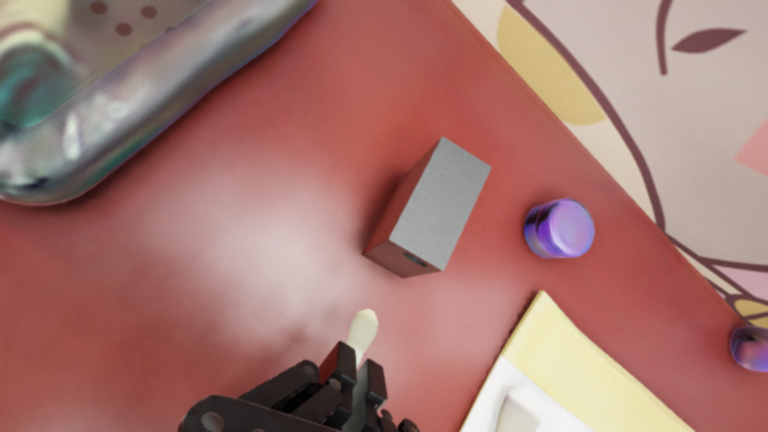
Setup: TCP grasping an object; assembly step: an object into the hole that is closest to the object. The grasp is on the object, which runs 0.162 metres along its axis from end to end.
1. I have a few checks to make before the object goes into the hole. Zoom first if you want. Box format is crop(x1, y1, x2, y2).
crop(310, 240, 470, 400)
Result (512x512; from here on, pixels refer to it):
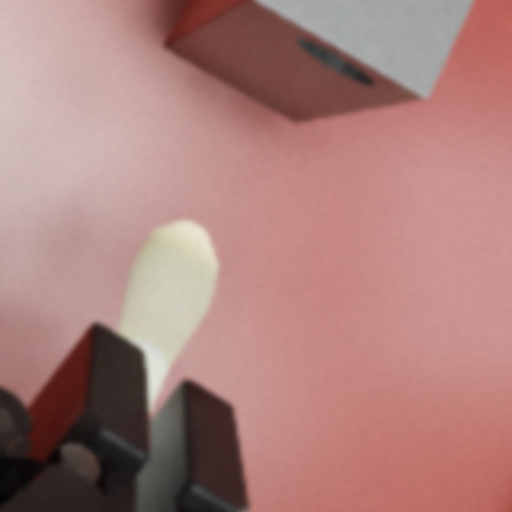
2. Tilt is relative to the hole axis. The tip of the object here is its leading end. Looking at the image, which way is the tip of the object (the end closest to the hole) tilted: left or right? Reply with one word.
left
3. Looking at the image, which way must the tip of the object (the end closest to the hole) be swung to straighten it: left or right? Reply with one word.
right
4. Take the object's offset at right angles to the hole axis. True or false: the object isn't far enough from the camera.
False
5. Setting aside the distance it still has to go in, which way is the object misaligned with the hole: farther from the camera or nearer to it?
Farther
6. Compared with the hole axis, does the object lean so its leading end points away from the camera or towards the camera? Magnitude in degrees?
Away, 21 degrees
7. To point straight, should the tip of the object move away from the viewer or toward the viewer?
toward
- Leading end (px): (194, 228)
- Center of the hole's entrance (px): (335, 62)
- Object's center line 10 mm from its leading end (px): (166, 297)
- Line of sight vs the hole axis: 76 degrees
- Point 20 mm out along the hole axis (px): (267, 200)
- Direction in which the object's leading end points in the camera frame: [0.33, -0.71, 0.62]
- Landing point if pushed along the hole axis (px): (286, 46)
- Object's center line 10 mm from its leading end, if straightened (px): (157, 300)
